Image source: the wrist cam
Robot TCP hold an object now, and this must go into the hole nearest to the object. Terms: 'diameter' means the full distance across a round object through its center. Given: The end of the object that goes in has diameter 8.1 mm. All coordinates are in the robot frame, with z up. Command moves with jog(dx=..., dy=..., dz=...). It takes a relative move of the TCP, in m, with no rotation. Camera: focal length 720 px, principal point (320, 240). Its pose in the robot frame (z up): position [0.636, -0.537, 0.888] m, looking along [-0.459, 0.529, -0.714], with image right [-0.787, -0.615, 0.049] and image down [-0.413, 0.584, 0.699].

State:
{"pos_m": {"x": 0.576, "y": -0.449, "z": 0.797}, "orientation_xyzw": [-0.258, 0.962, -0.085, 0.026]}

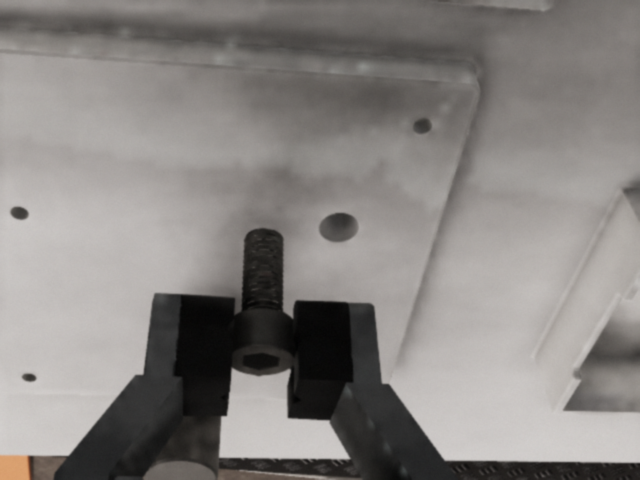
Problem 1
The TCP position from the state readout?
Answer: {"x": 0.576, "y": -0.449, "z": 0.797}
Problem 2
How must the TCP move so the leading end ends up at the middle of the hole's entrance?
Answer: jog(dx=-0.018, dy=-0.005, dz=-0.010)
